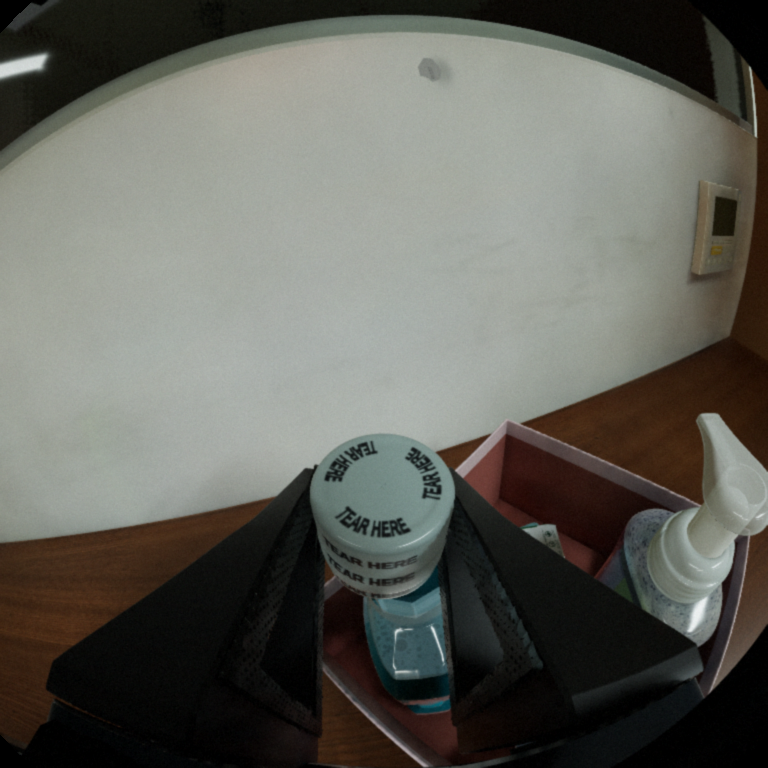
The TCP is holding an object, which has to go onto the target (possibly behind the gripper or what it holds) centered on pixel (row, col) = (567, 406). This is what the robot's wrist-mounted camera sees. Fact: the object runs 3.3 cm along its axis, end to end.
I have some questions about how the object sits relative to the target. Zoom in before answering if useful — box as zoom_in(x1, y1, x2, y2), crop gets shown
zoom_in(280, 450, 490, 660)
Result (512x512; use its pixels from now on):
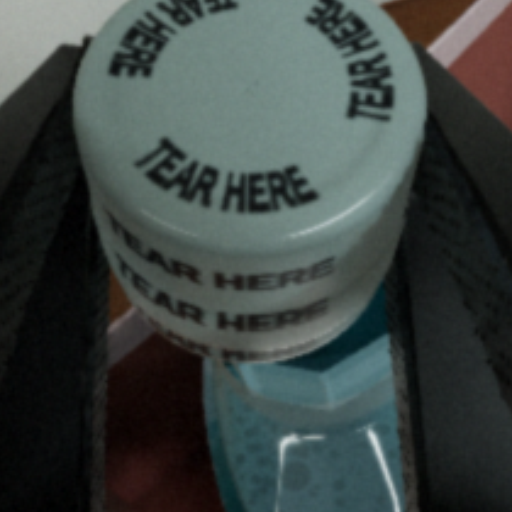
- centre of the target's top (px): (307, 287)
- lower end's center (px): (250, 237)
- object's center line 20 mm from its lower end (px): (249, 155)
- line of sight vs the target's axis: 26.7°
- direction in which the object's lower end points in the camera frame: [0.00, 0.77, 0.64]
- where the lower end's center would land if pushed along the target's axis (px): (262, 277)
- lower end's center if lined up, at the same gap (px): (298, 248)
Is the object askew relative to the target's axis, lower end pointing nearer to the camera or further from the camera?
further
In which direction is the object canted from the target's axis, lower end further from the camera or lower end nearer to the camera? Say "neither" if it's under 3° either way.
further
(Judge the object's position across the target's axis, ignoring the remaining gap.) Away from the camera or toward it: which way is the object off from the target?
away
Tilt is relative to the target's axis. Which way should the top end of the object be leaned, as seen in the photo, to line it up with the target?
Left
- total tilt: 10.2°
